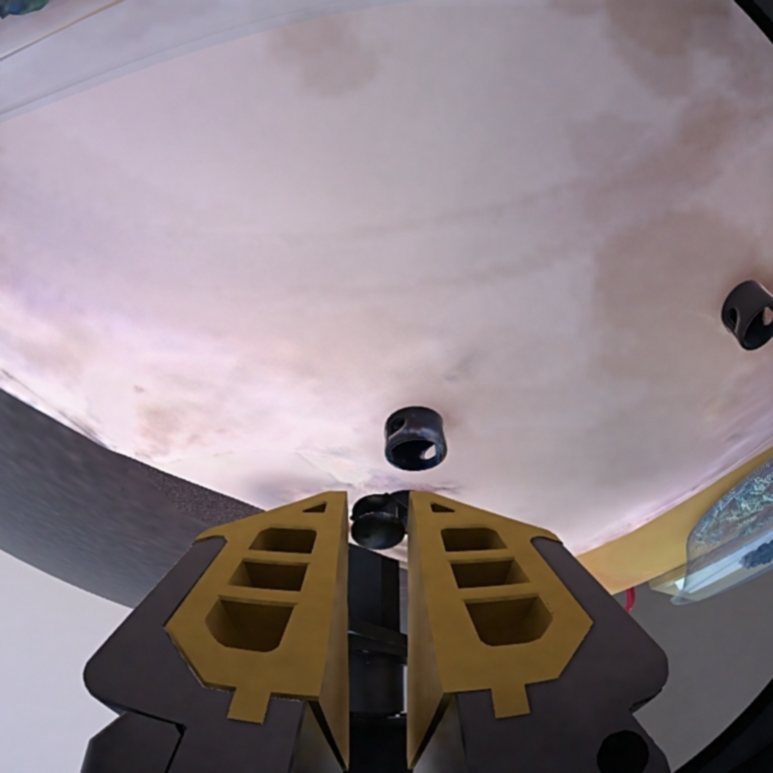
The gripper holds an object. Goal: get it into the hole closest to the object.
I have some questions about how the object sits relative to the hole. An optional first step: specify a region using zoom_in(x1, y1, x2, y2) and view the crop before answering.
zoom_in(270, 380, 470, 580)
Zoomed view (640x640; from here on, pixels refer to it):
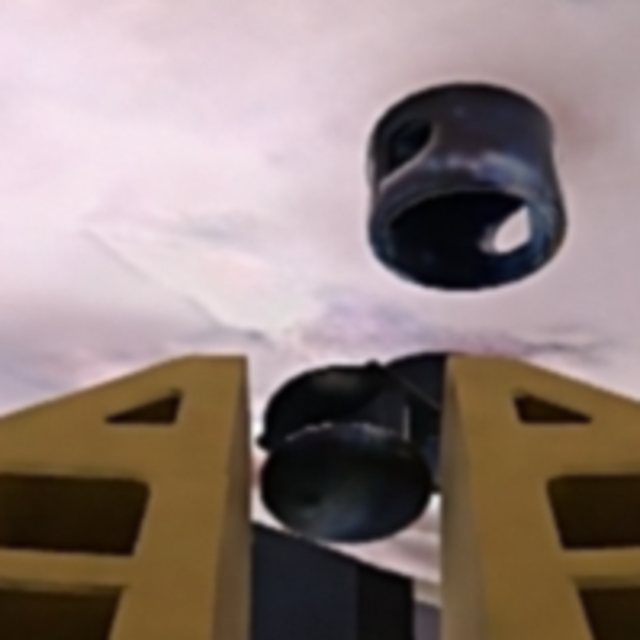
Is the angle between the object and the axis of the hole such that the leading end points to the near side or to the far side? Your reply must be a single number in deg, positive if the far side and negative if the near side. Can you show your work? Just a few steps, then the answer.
If it were straight, the object would be seen about 63° from end-on
It's seen about 47° from end-on
Its tail end leans 63 - 47 = 16° to the near side, so its leading end points to the far side
So: 16
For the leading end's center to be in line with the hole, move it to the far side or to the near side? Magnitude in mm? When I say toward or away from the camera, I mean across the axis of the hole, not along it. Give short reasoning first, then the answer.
Leading end at [346, 421], hole at [468, 240]
Gap along the axis ≈ 12.9 mm
Pushed straight in, it lands at [348, 284]
Its miss has a component of 41.6 px to the far side
Scale that way ≈ 6.75 px/mm
Offset = 41.6 / 6.75 = 6.2 mm
So: near side, 6.2 mm
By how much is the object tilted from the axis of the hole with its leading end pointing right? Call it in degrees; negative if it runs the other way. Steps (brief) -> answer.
Leading end at [346, 421]
10 mm back along its center line: [346, 520]
If it were straight, that would be at [344, 538]
The difference has a component of 3.3 px right
At about 13.52 px/mm, that's 3.3 / 13.52 = 0.2 mm
Its tail end leans asin(0.2 / 10) = 1° that way, so its leading end points left
So: -1
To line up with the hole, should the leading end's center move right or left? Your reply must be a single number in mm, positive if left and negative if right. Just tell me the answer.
-9.9
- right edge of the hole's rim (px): [550, 238]
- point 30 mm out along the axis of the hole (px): [484, 597]
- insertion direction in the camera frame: [0.00, -0.71, 0.70]
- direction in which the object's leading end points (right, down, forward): [-0.01, -0.49, 0.87]
